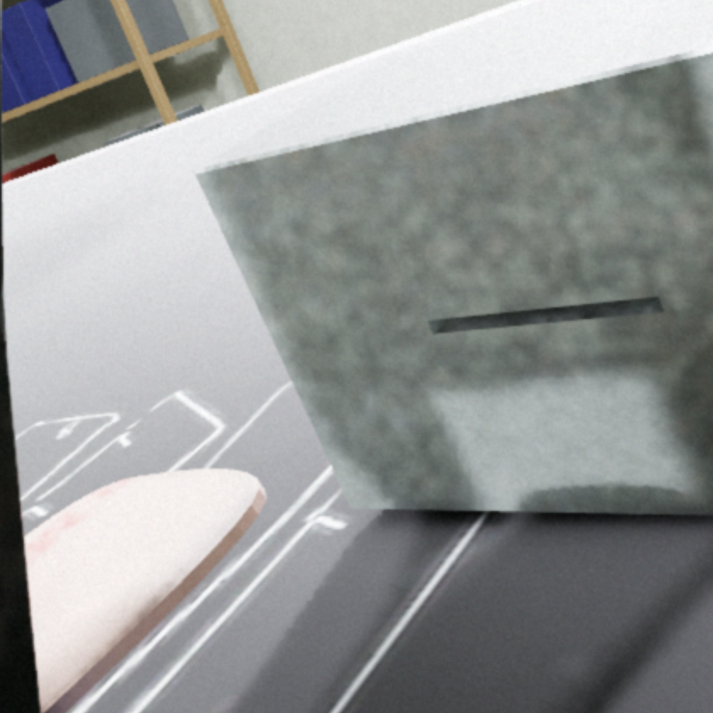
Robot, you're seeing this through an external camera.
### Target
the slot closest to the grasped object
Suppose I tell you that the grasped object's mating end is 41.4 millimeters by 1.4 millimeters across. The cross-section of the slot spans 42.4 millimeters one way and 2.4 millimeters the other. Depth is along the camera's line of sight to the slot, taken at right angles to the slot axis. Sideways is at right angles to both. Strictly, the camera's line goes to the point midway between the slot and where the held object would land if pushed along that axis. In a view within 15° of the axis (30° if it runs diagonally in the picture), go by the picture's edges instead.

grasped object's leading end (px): (184, 475)
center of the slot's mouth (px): (537, 316)
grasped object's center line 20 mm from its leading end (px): (60, 595)
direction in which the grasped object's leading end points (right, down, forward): [0.50, -0.58, 0.64]
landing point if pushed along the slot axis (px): (486, 232)
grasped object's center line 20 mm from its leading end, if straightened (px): (51, 582)
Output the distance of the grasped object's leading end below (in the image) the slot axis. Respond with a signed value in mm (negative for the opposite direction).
-14
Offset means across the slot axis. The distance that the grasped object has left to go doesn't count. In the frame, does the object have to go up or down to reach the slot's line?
It has to go down in the frame.
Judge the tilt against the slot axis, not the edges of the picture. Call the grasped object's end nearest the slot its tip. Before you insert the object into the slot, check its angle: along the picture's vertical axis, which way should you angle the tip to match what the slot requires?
Down
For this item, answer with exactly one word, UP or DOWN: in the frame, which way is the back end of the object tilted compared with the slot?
DOWN
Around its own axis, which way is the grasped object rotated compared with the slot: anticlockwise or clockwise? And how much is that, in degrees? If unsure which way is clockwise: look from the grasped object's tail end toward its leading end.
anticlockwise, 3.7°
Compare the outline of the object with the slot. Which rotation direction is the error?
Counterclockwise
